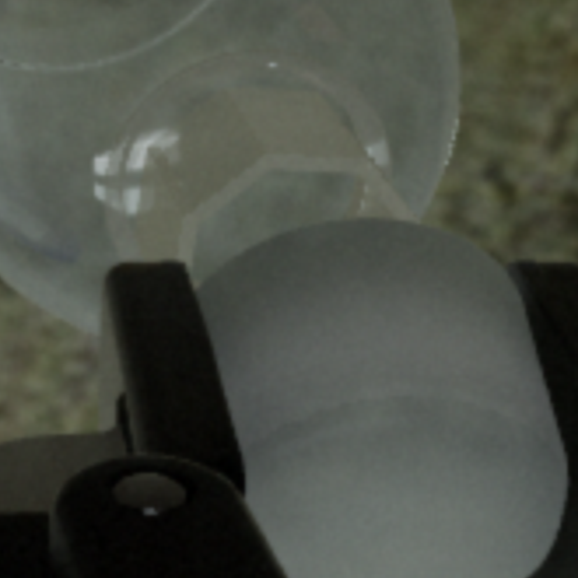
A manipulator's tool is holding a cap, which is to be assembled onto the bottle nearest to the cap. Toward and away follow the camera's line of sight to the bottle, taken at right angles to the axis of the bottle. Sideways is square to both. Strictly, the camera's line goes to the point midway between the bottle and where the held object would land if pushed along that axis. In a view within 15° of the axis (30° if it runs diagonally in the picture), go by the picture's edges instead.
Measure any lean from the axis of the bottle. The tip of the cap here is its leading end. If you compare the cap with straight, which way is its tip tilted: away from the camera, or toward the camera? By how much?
Toward the camera, 13 degrees

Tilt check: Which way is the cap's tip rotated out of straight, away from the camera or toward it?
The tip is rotated 13° toward the camera.

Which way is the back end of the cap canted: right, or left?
It's canted left.

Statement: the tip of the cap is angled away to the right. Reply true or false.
true

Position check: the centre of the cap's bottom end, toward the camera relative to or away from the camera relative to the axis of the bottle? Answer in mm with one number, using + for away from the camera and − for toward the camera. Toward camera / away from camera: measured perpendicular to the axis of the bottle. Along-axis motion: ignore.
0
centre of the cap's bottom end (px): (345, 347)
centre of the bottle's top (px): (297, 272)
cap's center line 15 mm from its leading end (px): (375, 491)

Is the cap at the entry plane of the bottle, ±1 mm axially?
no
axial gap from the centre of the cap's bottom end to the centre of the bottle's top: 15 mm
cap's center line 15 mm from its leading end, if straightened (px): (400, 444)
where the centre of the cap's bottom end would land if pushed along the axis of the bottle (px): (299, 268)
